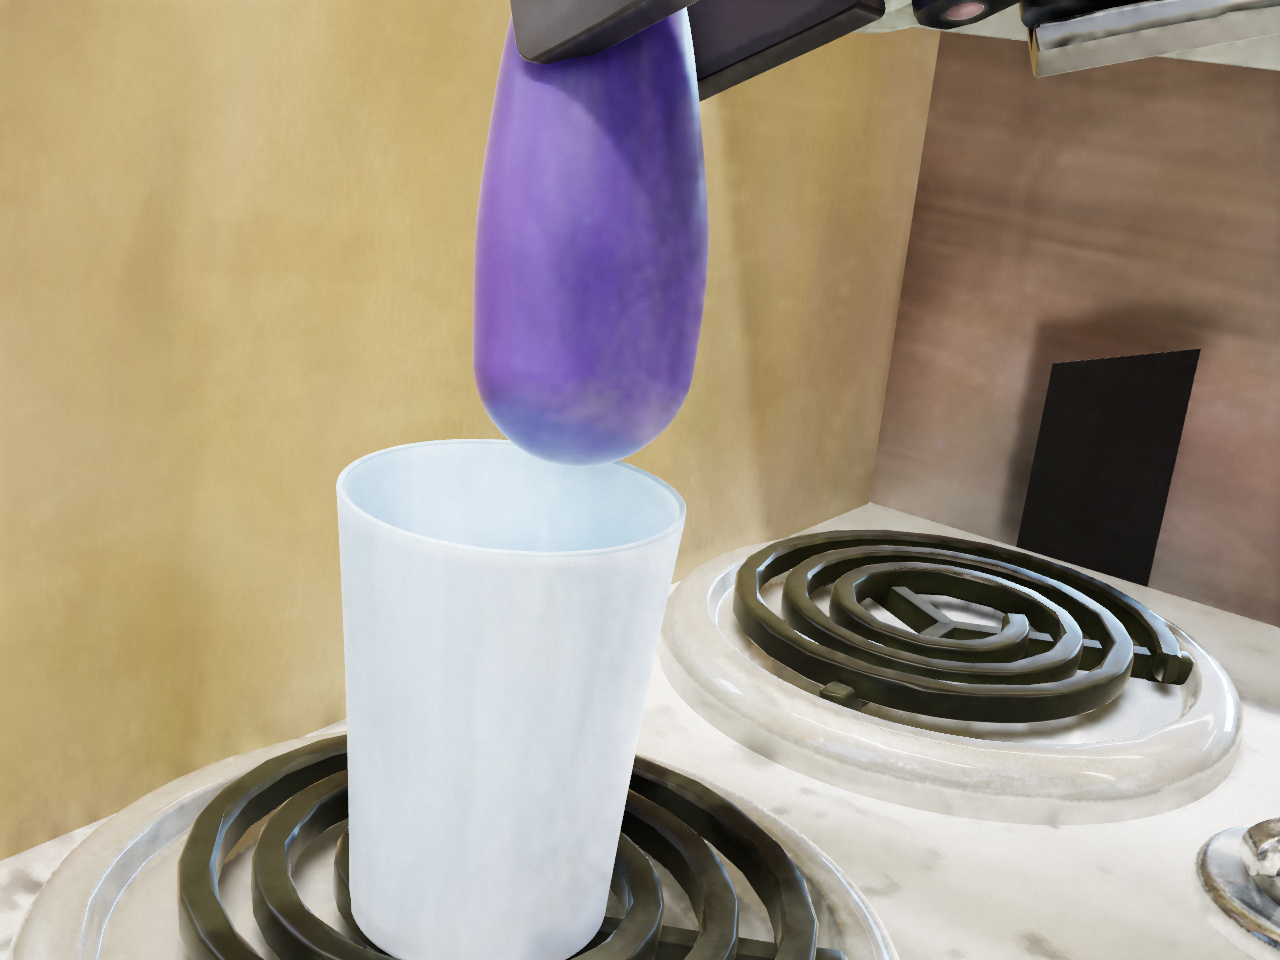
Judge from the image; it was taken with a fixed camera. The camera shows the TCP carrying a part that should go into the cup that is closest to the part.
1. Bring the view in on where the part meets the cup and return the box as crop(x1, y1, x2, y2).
crop(170, 0, 870, 700)
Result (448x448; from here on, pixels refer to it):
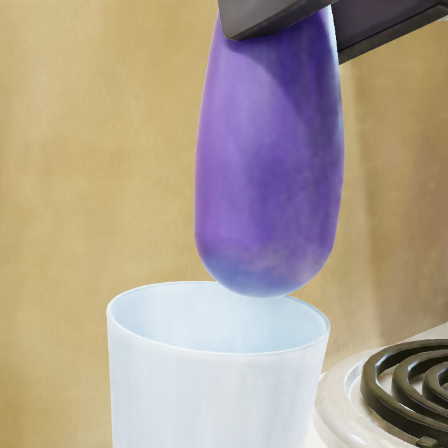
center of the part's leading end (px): x=260, y=298
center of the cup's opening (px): x=220, y=314
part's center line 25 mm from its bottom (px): x=265, y=181
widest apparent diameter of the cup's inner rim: 214 px
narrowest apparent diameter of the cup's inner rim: 68 px
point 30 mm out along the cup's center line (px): x=231, y=178
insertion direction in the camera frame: [-0.11, 0.95, 0.30]
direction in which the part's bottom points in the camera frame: [-0.04, 0.99, 0.11]
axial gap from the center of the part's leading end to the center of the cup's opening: 5 mm
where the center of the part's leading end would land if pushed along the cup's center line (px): x=258, y=320
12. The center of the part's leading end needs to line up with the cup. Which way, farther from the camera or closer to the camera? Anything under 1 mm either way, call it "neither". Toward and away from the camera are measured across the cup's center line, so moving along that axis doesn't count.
farther
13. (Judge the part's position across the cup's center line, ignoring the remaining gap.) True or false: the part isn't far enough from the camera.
True
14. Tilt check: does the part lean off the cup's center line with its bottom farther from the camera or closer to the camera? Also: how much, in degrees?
11 deg closer
